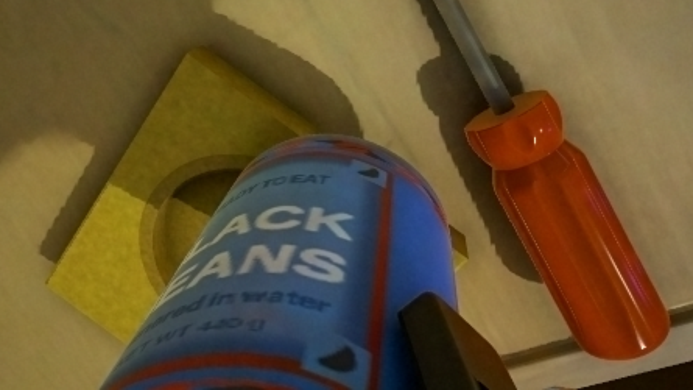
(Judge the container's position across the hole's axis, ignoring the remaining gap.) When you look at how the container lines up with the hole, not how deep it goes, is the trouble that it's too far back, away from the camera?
No
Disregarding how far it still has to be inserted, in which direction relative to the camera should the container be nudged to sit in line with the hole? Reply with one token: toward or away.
away
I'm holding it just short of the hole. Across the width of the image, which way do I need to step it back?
To the left.
